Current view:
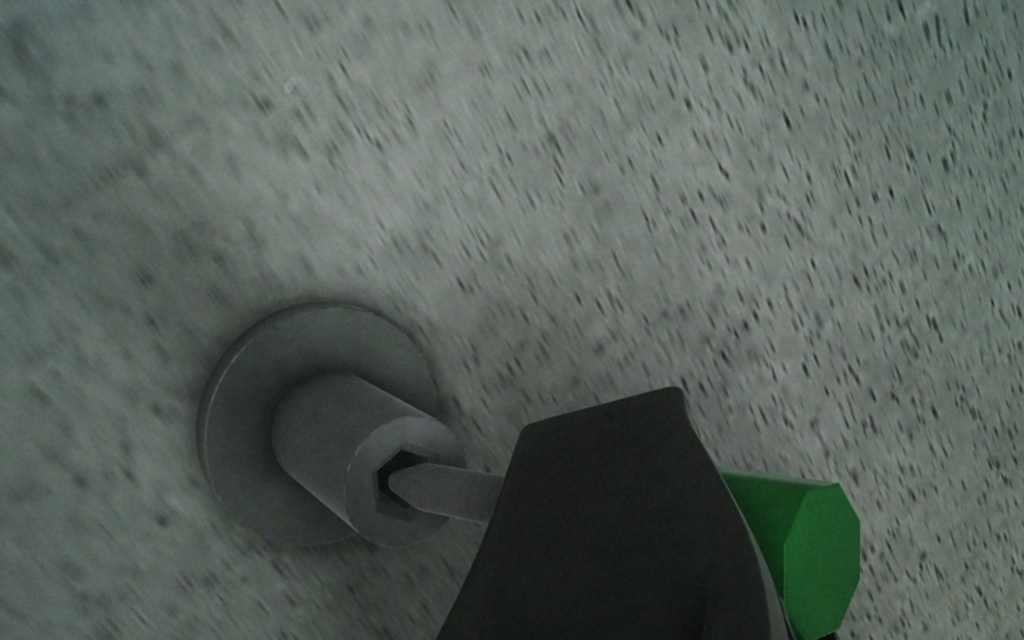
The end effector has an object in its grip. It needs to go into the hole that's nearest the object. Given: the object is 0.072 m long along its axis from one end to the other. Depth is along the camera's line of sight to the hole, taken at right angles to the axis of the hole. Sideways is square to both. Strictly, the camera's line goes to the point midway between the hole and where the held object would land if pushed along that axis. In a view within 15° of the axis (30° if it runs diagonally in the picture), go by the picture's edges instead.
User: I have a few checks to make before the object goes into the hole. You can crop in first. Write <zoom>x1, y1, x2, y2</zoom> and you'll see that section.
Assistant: <zoom>280, 320, 600, 640</zoom>
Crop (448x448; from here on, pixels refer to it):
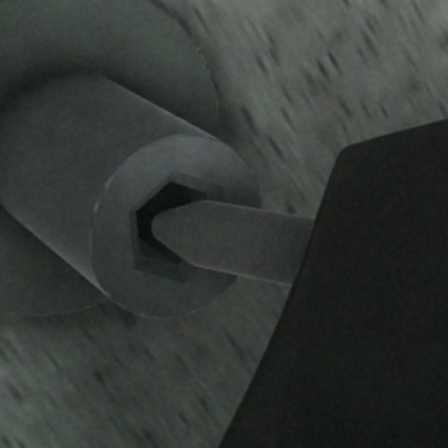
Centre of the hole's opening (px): [179, 227]
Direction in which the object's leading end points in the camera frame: [-0.71, -0.01, 0.71]
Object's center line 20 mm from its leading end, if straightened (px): [248, 286]
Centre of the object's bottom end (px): [161, 225]
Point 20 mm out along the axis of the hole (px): [264, 285]
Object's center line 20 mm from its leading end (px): [287, 249]
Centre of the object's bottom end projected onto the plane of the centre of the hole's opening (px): [137, 209]
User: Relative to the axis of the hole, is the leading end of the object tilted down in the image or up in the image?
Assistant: Down
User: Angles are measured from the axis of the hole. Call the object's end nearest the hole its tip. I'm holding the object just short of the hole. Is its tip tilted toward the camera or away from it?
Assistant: Toward the camera.
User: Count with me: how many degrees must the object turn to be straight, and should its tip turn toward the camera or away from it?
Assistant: 6.0 degrees, away from the camera.
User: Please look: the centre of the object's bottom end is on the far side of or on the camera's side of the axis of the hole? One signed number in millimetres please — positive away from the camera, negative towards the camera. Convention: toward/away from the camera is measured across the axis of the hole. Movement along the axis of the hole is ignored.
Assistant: -5.9
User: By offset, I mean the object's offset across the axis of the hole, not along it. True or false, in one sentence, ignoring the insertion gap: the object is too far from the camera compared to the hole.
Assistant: False, it is not too far from the camera.
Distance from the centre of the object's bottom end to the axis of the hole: 6.0 mm
